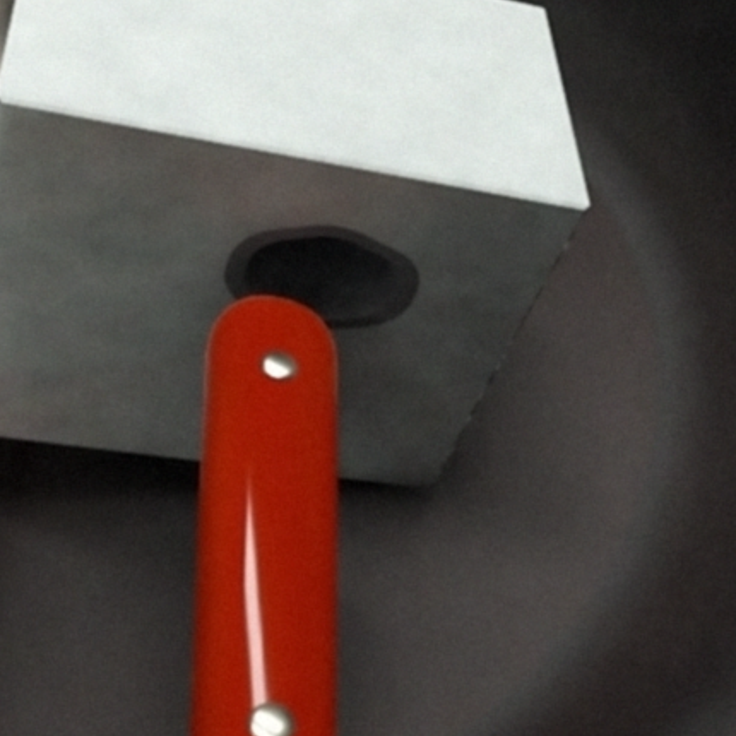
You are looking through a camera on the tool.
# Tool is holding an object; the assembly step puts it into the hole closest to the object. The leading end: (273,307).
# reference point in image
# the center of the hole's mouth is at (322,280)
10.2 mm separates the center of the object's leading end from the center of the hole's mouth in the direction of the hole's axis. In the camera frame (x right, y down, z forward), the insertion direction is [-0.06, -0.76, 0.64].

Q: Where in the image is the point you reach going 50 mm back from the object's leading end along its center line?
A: (267,610)
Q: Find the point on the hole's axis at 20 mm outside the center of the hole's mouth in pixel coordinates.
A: (326,384)
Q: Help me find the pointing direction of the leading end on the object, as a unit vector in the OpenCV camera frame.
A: [-0.05, -0.71, 0.70]
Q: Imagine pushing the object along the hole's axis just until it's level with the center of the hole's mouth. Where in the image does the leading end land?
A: (273,255)
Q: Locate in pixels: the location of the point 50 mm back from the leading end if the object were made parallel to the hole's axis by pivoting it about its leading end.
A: (273,628)
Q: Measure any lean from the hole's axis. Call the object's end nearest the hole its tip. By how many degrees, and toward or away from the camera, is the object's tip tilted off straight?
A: 5 degrees, away from the camera.
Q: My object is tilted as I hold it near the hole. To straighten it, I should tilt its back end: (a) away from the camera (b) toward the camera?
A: a
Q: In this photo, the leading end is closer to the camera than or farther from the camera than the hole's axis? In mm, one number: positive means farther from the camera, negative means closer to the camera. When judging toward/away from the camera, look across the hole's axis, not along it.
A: -5.4
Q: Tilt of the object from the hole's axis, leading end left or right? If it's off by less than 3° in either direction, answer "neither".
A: neither
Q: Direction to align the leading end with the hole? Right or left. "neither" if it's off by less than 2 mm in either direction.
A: Right
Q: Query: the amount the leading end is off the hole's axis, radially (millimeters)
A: 9.1 mm
